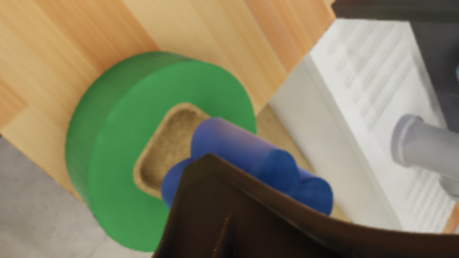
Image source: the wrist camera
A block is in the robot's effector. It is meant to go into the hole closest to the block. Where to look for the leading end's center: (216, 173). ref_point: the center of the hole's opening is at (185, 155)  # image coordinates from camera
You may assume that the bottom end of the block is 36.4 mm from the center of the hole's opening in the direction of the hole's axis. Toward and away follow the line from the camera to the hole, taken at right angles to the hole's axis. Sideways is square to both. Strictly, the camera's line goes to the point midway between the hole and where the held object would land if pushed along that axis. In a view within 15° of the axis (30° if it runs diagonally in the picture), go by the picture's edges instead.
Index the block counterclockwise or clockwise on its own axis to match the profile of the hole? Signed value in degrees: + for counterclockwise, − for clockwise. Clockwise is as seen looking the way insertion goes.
2
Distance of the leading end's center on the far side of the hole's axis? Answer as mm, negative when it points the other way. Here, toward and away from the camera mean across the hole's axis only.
-11
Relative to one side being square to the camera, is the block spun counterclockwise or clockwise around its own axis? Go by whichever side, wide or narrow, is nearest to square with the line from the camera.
counterclockwise
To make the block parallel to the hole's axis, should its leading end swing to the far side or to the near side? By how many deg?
8° to the near side
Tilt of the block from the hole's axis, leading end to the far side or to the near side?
far side
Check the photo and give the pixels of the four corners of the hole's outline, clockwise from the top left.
(179, 101), (230, 136), (190, 207), (131, 178)
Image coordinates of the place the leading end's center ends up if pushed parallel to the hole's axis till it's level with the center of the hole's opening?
(169, 142)
